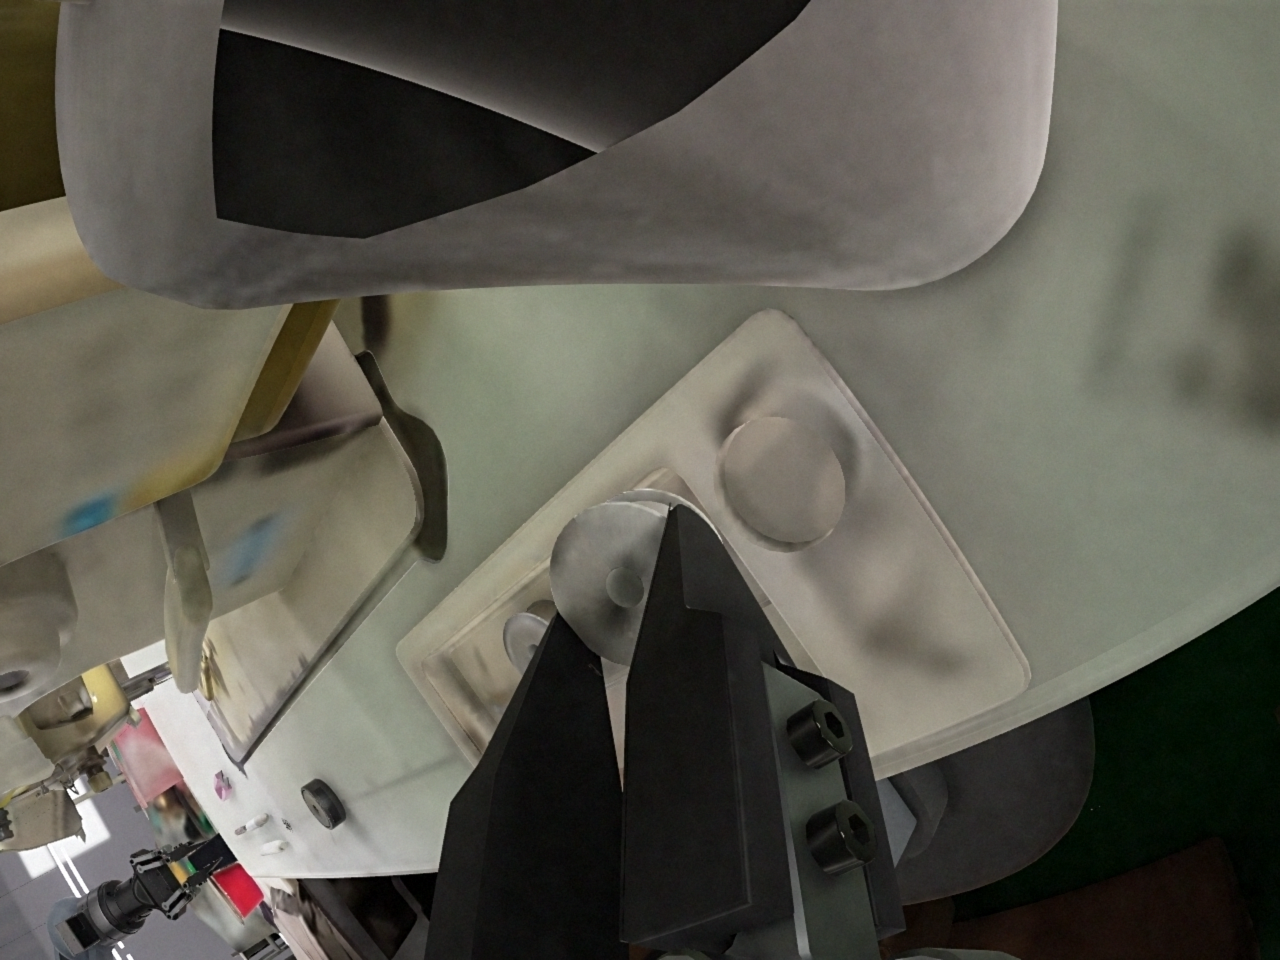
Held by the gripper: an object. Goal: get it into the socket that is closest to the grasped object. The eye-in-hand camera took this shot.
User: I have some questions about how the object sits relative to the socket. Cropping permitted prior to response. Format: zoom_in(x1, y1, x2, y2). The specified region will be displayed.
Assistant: zoom_in(410, 300, 840, 730)
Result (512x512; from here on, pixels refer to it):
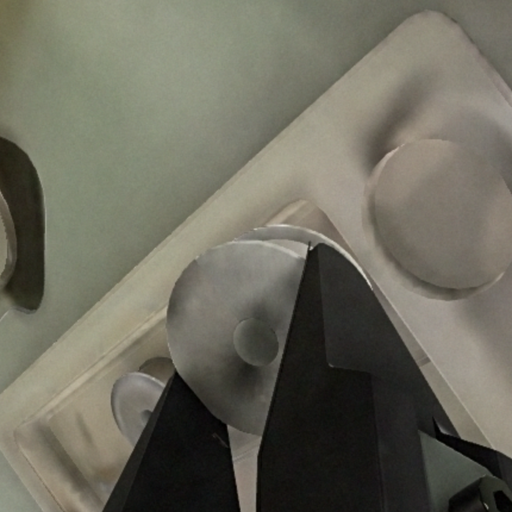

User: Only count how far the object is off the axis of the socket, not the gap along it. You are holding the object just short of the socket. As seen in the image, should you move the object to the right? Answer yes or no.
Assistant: Yes

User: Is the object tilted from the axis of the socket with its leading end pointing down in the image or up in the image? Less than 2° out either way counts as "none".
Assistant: down

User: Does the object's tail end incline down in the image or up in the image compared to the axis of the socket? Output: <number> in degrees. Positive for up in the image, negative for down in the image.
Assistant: 7.2

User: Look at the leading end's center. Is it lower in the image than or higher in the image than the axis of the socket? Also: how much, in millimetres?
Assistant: 5.0 mm lower

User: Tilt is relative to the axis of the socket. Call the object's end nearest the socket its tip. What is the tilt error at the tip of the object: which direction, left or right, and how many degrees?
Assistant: Left, 7.0°

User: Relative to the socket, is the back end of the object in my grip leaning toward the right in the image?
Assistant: Yes

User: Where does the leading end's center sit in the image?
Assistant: x=289, y=317

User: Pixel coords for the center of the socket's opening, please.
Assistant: x=436, y=222

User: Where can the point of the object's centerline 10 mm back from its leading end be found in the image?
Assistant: x=257, y=341

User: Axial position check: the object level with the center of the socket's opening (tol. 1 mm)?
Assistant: no

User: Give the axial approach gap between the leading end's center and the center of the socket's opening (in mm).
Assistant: 33.0

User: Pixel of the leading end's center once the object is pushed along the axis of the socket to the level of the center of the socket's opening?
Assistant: x=387, y=241

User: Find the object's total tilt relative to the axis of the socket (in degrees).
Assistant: 10.1
